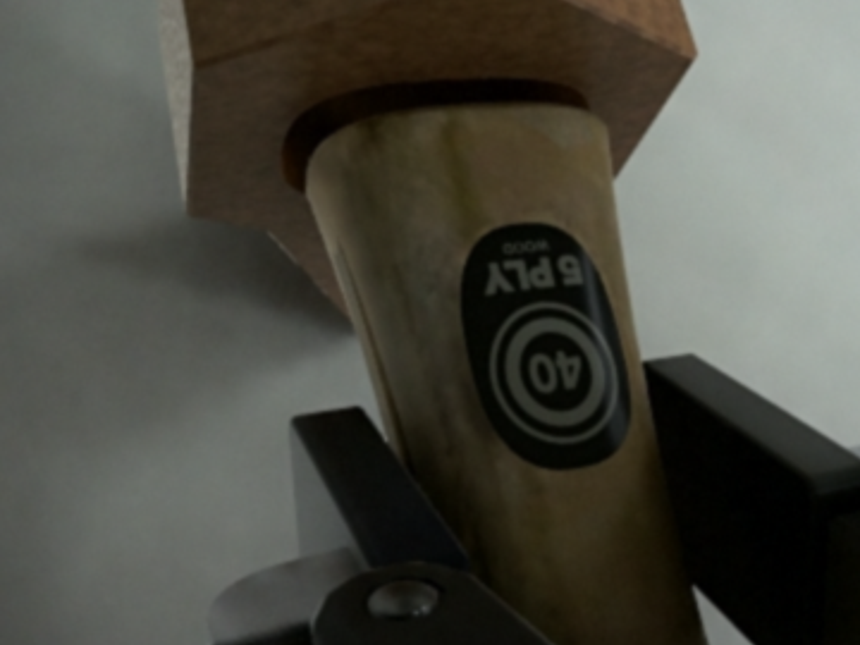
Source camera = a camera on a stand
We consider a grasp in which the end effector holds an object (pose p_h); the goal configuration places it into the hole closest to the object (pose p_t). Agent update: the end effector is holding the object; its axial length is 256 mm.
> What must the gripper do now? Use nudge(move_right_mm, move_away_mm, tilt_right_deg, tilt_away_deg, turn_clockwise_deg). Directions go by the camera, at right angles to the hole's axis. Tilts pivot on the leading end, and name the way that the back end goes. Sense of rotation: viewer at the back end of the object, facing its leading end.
nudge(-1.8, 2.5, 1, -1, 0)
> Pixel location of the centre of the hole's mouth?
(440, 139)
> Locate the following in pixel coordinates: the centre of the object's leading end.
(458, 148)
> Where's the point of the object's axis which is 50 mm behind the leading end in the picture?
(552, 582)
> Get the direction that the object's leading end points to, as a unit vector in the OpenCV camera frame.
[-0.25, -0.92, 0.30]
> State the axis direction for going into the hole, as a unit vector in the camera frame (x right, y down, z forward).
[-0.26, -0.91, 0.32]
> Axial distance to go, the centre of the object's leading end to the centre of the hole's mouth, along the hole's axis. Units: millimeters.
3.0 mm
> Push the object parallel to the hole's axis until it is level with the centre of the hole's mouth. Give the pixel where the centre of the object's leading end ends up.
(453, 126)
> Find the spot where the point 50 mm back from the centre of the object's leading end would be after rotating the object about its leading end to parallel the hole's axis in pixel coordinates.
(559, 579)
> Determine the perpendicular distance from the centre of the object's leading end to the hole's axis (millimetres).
3.1 mm
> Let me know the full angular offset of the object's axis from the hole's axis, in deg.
2°
